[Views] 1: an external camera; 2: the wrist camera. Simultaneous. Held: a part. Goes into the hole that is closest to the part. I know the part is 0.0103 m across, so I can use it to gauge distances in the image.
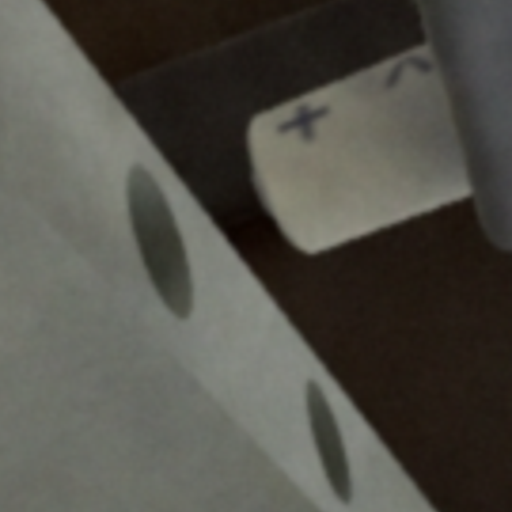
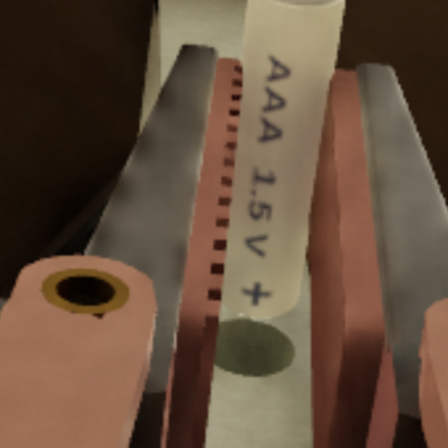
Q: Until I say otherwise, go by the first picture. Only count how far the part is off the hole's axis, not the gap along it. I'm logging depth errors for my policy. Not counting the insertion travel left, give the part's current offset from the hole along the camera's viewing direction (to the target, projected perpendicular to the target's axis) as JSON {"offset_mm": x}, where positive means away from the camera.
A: {"offset_mm": -1}
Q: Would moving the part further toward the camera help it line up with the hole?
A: No
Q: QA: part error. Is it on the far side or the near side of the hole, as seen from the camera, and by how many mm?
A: Near side, 1 mm
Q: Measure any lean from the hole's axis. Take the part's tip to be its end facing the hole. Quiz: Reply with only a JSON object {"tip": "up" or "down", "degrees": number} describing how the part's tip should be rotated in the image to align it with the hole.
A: {"tip": "up", "degrees": 4}
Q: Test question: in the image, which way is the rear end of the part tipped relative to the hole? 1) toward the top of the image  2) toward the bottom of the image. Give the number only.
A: 1
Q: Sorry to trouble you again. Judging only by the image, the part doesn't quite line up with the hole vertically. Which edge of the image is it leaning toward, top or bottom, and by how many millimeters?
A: Top, 1 mm
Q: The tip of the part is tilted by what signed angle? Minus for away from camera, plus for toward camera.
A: -2°
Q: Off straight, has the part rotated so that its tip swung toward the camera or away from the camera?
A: Away from the camera
